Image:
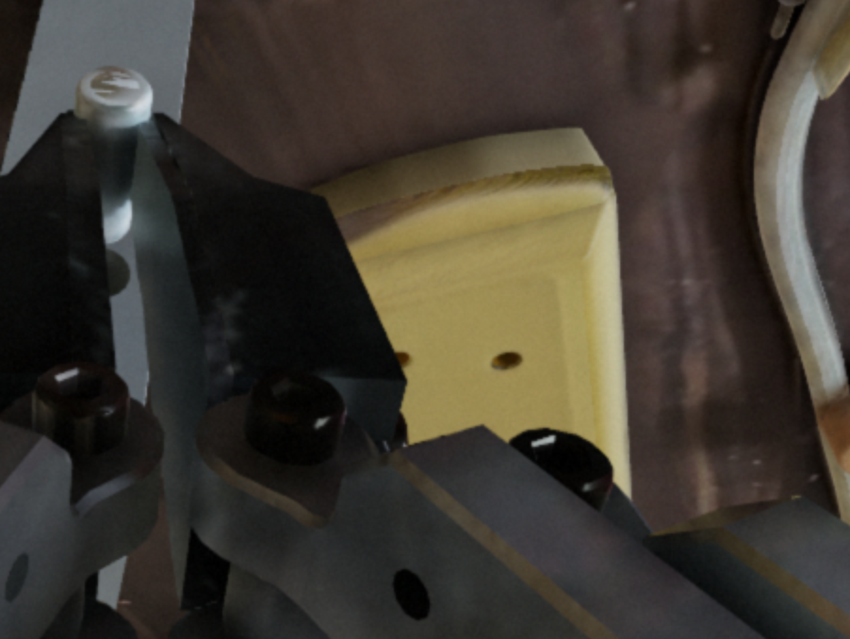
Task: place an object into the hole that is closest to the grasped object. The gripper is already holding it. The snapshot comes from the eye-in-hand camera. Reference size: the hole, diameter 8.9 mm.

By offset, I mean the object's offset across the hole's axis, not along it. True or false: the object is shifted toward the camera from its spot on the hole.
True
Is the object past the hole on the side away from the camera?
No
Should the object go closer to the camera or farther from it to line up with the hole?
Farther
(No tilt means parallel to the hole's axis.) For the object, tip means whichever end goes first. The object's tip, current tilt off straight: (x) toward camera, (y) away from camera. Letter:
x
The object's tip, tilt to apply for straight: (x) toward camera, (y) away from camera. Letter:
y
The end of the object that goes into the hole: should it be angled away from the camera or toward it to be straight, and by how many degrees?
Away from the camera, 5°
